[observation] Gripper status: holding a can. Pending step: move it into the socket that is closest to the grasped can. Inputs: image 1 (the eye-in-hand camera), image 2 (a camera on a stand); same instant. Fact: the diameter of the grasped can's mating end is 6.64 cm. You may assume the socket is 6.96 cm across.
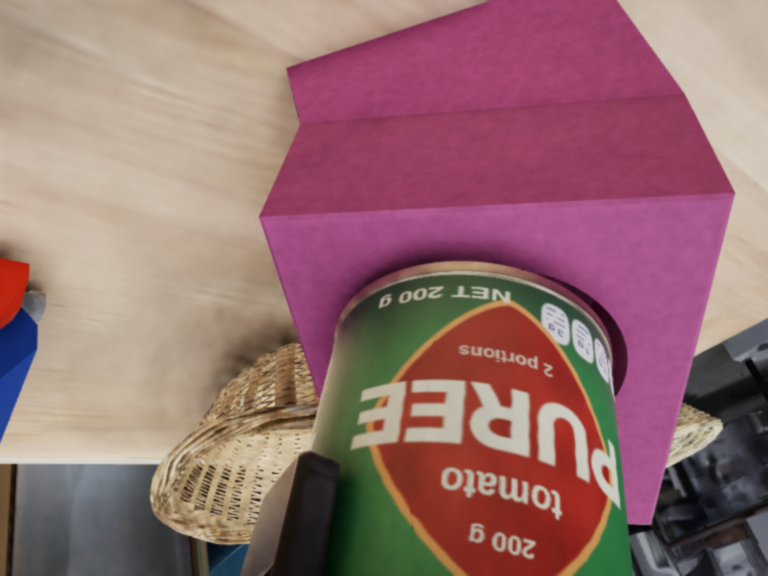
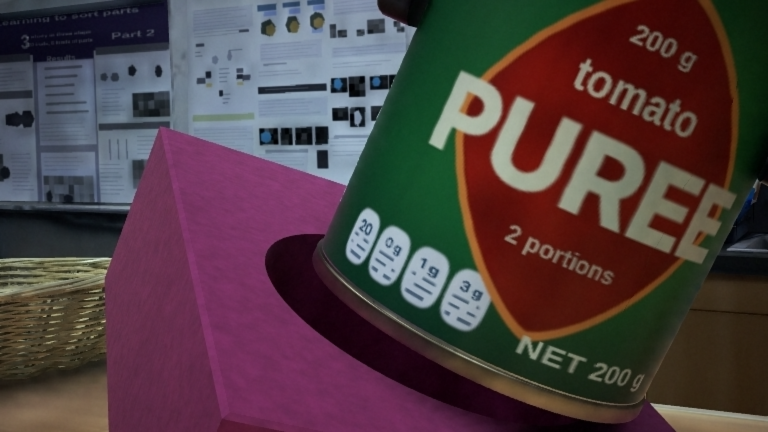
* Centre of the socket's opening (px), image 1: (485, 369)
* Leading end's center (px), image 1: (468, 356)
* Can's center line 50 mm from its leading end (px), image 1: (453, 564)
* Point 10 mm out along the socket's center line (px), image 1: (485, 400)
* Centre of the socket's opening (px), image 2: (431, 318)
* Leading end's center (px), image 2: (473, 327)
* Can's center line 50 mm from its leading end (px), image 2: (591, 82)
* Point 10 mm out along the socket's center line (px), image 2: (452, 274)
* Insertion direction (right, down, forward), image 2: [-0.39, 0.88, 0.26]
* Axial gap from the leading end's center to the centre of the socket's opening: 4.4 mm
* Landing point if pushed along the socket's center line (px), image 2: (464, 347)
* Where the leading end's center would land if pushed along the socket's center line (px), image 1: (469, 343)

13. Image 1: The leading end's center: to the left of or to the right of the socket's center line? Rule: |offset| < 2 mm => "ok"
Left

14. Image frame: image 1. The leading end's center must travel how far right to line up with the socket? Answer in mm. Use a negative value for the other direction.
4.2

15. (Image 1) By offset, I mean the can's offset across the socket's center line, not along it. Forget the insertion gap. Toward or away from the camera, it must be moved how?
Away from the camera

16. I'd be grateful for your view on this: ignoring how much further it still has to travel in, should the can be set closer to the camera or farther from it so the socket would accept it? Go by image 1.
farther

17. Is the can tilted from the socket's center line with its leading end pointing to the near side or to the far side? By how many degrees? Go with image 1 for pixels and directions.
Near side, 5°

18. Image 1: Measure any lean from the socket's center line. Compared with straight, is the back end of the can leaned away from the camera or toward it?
Away from the camera

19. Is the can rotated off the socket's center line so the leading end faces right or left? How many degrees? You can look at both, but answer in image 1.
Right, 2°

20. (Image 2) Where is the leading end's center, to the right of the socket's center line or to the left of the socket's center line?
Right

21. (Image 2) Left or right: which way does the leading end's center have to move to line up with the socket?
Left
